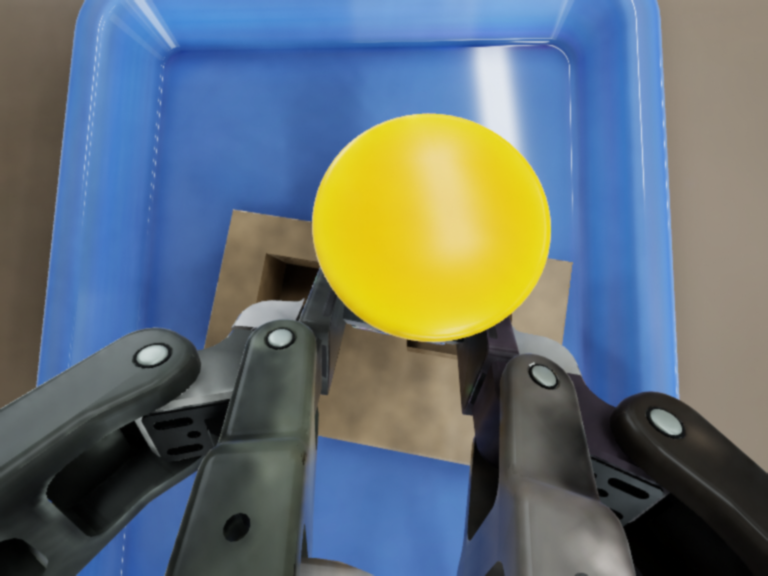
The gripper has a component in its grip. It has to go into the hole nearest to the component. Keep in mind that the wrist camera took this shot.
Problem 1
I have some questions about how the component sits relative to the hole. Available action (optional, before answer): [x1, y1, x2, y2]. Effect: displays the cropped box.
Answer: [200, 160, 510, 470]
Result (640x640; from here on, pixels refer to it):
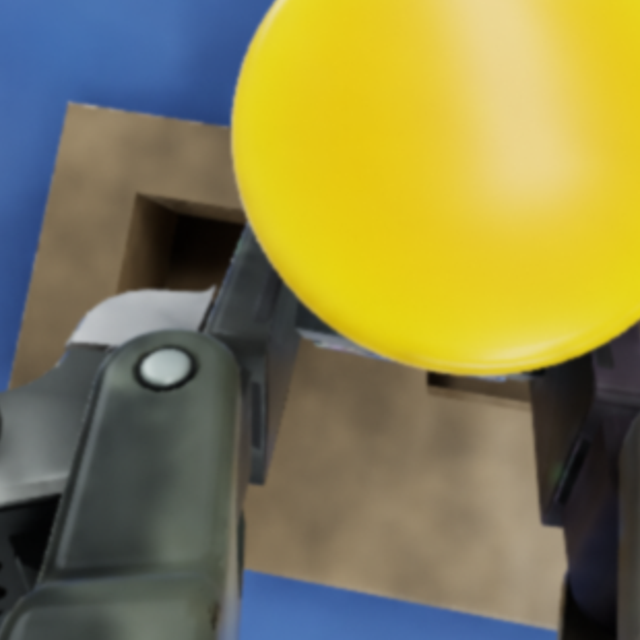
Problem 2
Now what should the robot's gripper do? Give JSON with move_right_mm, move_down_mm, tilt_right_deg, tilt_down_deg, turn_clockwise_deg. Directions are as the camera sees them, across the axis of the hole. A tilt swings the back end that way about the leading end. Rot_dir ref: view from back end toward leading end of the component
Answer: {"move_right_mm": 21.4, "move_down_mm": 6.0, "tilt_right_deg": -3, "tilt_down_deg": 6, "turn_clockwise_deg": -1}
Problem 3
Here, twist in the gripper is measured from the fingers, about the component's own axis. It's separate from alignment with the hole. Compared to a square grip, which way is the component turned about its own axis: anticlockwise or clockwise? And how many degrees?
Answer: 3 degrees clockwise
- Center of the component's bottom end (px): (421, 286)
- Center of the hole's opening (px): (534, 321)
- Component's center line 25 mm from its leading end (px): (431, 257)
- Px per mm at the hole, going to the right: 5.3
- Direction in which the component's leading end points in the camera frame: [0.00, 0.19, 0.98]
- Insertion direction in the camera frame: [0.05, 0.09, 0.99]
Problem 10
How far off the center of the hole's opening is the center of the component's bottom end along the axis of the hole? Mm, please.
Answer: Can't tell exactly from nearly end-on: probably 3 to 18 mm. A look from the side would settle it.
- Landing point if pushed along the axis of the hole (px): (421, 290)
